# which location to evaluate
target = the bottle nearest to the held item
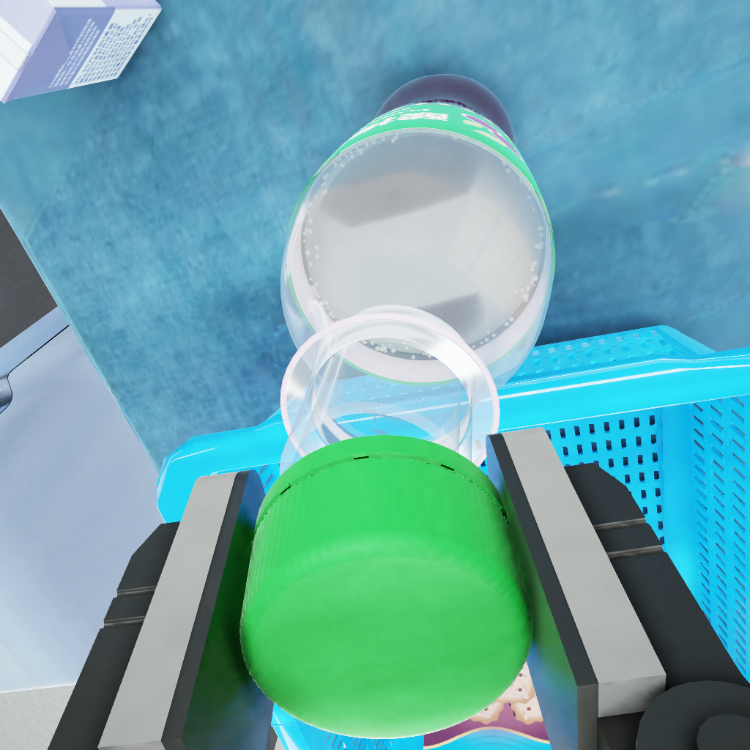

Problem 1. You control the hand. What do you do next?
Swing the held item's tail end 8 deg left, pivoting on its leading end. Move the held item 2.2 mm left and 2.8 mm toward the camera. Then guide it straight on.

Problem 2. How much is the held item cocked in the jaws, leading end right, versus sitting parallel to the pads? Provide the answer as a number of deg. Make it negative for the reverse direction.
1

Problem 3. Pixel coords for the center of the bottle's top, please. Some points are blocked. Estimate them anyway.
(373, 484)

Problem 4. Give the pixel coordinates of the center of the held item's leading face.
(381, 538)

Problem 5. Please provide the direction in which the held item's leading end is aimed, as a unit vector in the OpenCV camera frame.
[-0.02, -0.49, 0.87]

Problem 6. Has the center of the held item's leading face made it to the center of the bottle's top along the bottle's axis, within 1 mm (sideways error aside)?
no

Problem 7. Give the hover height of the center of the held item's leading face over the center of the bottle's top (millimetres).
6.4 mm

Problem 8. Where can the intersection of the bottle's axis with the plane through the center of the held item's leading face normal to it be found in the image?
(367, 517)

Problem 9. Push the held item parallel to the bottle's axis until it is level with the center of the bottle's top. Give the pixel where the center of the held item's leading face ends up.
(387, 503)

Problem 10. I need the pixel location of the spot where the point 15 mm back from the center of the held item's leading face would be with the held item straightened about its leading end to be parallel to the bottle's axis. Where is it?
(365, 641)
